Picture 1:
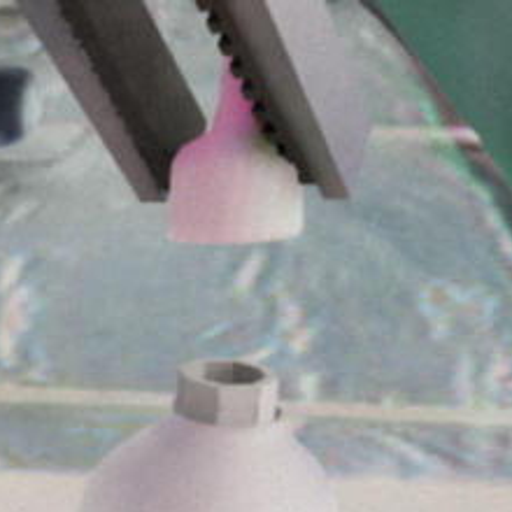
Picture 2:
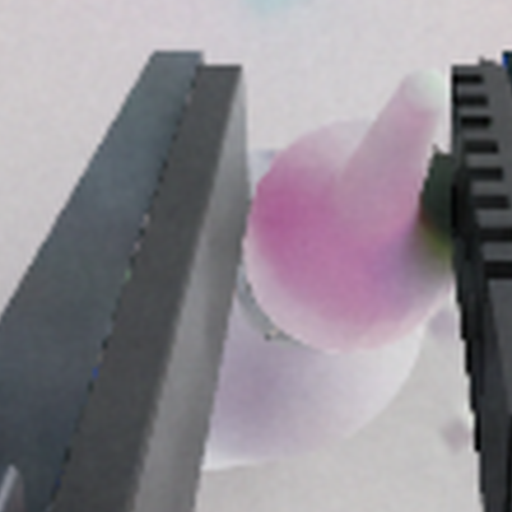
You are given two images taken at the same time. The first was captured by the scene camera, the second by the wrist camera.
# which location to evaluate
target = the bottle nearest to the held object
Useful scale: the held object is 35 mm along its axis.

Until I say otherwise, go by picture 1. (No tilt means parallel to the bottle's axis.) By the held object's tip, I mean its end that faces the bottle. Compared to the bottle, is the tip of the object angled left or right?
Right.
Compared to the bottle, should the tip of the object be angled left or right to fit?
Left.
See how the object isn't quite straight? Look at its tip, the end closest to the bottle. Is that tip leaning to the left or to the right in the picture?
Right
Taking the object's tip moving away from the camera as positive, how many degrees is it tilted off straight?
-5°
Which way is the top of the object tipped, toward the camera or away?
away
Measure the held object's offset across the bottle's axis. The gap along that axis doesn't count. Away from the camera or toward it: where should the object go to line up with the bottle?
Away from it
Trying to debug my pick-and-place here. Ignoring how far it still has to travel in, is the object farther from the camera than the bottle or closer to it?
Closer
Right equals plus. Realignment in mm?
0.8 mm
